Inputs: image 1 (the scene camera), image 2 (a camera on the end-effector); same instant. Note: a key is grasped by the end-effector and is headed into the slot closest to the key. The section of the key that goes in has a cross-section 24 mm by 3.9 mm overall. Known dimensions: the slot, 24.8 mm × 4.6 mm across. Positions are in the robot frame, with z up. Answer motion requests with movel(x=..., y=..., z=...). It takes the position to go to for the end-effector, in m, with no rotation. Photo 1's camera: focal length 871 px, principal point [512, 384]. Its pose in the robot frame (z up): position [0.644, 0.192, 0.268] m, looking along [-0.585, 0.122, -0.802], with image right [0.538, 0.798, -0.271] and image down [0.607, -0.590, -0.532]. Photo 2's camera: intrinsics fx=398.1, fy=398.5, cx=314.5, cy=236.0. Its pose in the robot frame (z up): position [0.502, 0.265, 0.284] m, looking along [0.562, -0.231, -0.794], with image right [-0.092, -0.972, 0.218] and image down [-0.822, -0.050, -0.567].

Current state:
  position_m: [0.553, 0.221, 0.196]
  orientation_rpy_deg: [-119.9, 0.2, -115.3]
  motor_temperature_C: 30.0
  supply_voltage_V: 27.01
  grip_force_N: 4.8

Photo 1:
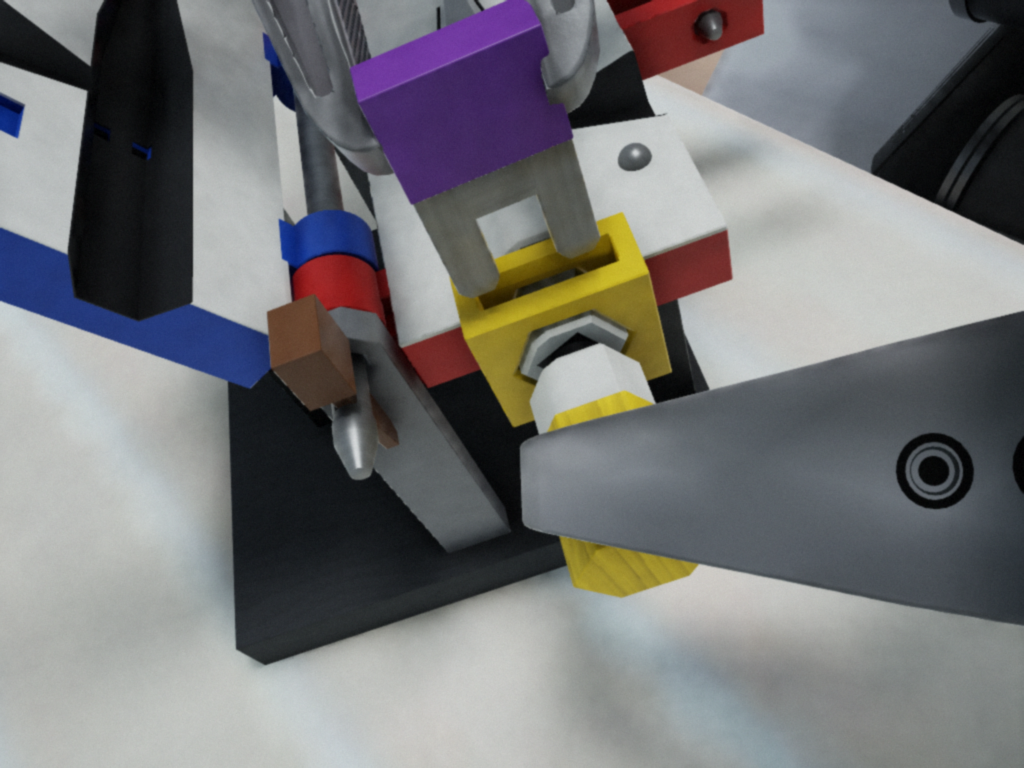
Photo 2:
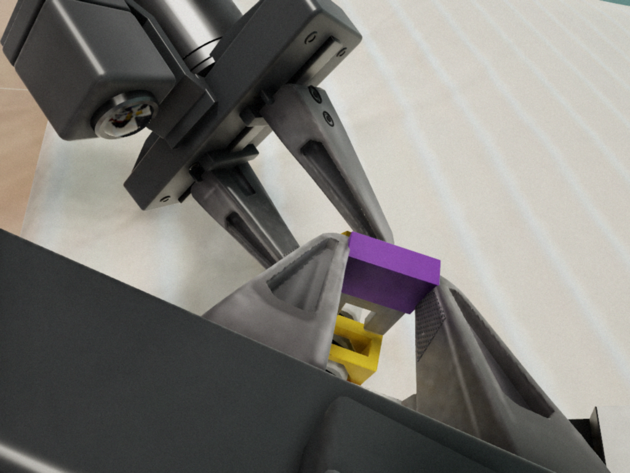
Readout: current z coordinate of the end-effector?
0.196
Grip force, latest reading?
4.8 N
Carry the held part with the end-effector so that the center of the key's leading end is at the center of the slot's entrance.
movel(x=0.551, y=0.224, z=0.191)
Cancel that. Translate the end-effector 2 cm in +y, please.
movel(x=0.553, y=0.241, z=0.196)
